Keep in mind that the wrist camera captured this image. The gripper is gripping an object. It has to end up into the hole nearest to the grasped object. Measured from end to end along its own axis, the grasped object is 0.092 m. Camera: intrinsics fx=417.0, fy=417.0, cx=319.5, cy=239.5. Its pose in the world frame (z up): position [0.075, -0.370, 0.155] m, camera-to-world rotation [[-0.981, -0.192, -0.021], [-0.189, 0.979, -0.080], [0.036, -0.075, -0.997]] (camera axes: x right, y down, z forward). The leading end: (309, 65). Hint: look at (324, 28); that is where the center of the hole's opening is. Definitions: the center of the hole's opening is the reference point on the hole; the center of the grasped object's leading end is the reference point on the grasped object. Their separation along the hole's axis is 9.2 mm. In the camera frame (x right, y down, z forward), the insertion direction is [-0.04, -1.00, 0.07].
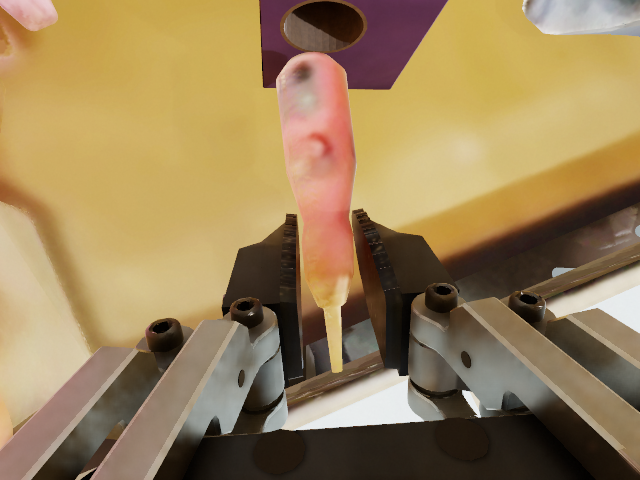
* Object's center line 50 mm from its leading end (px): (326, 226)
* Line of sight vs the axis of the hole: 59°
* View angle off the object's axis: 62°
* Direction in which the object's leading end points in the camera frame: [-0.10, -0.99, 0.09]
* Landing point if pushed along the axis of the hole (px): (308, 36)
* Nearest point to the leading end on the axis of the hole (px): (325, 58)
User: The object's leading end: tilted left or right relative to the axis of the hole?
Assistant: Left
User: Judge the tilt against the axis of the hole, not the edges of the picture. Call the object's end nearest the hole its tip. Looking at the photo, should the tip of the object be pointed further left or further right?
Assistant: It should be pointed further right.
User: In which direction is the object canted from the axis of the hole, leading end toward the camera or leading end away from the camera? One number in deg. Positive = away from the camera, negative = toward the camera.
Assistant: 1
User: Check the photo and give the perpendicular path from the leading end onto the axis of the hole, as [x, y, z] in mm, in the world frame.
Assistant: [-4.4, -1.0, 4.1]
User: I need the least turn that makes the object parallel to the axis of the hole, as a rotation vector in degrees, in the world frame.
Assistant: [-1, 0, -4]
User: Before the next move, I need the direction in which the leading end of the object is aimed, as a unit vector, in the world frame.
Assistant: [0.28, -0.96, -0.02]
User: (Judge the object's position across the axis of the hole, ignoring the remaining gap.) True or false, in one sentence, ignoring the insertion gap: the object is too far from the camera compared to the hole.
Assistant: True, it is too far from the camera.
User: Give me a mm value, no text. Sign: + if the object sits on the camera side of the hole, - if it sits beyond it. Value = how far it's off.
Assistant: -3.9
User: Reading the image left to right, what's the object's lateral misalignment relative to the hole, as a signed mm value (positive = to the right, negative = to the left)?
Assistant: -4.7 mm
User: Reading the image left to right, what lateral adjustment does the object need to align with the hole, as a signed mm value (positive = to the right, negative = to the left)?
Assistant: +4.7 mm
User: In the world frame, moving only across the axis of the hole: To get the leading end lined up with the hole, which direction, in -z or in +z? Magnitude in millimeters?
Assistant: +z, 4.1 mm
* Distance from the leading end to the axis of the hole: 6.1 mm
